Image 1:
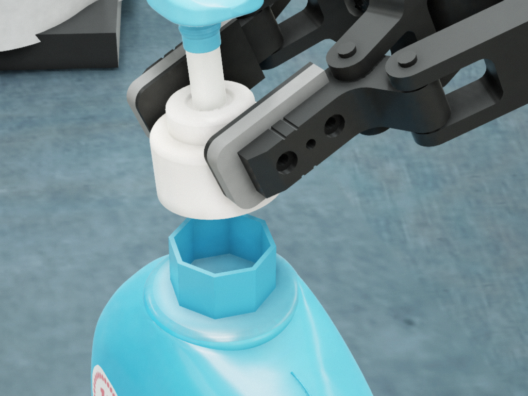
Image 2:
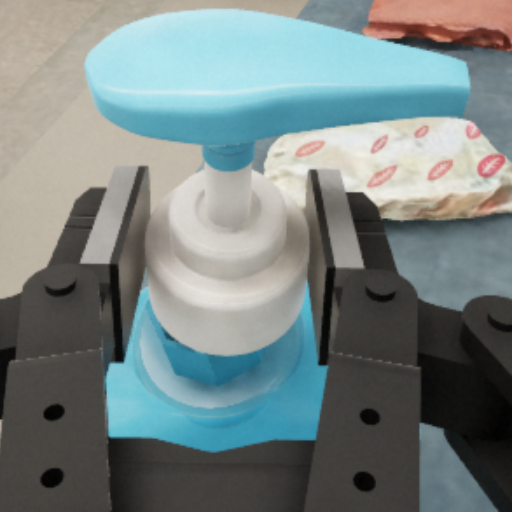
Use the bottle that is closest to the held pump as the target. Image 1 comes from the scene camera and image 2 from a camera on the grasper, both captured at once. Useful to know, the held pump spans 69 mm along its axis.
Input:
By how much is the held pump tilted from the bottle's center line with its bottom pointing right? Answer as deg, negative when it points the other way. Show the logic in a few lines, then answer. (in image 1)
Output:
Bottom at (220, 184)
50 mm back along its center line: (199, 20)
If it were straight, that would be at (217, 31)
The difference has a component of 18.7 px left
At about 3.89 px/mm, that's 18.7 / 3.89 = 4.8 mm
Its rear end leans asin(4.8 / 50) = 6° that way, so its bottom points right
Answer: 6
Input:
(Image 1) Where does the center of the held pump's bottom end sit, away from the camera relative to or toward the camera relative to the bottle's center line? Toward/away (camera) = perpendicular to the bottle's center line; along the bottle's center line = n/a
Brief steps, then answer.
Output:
Image 1: bottom at (220, 184), bottle at (222, 241)
Image 2: bottom at (227, 282), bottle at (205, 297)
Let g be the gap along the axis, d the offset away from image 1's camera, and s the offset to the right in image 1
s ≈ -0.1 mm
In image 1 it looks 15.7 mm out along the axis: 0.76 g + 0.65 d = 15.7
In image 2 it looks 1.5 mm out along the axis: 0.54 g - 0.64 d - 0.54 s = 1.5
Solving: g = 13.1 mm, d = 8.8 mm
Answer: away
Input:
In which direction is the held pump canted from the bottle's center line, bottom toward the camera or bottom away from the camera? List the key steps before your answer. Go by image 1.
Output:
If it were straight, the held pump would be seen about 52° from end-on
It's seen about 59° from end-on
Its rear end leans 59 - 52 = 7° away from the camera, so its bottom points toward the camera
Answer: toward
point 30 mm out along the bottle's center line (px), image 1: (220, 155)
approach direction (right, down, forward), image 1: [0.00, 0.78, 0.63]
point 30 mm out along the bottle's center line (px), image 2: (181, 223)
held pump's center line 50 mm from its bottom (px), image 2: (228, 126)
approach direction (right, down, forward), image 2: [0.13, 0.73, 0.67]
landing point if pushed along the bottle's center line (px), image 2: (235, 311)
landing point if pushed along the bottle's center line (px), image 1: (221, 221)
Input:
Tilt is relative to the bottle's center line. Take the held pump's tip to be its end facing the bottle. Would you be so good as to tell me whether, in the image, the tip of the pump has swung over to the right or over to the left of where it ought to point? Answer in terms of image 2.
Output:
It has swung 9° over to the left.
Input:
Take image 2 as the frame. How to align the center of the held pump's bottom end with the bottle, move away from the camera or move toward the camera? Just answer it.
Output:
away
